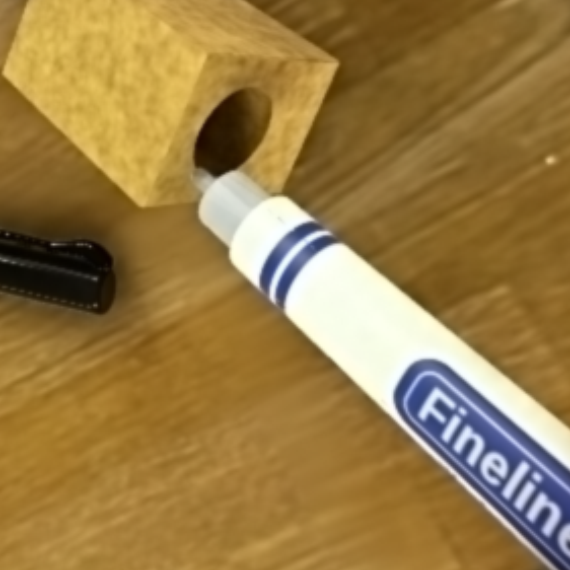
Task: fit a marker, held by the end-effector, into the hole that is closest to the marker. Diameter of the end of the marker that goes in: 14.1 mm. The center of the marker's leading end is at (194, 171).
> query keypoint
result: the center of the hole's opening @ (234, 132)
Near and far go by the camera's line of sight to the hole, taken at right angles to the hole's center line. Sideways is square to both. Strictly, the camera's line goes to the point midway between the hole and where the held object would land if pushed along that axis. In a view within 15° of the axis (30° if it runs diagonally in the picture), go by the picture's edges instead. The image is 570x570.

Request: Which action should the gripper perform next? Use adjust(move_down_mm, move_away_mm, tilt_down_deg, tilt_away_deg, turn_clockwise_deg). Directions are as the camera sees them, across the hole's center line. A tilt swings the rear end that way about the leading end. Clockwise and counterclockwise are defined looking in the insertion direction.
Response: adjust(-10.0, 4.3, -1, 1, 0)
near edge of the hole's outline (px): (211, 112)
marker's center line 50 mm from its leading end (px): (413, 367)
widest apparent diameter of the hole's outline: 105 px
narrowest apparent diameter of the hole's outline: 58 px
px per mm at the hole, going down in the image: 5.5
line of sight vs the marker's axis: 56°
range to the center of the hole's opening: 17.0 cm
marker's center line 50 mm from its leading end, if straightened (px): (417, 364)
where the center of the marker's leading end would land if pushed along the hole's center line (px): (189, 167)
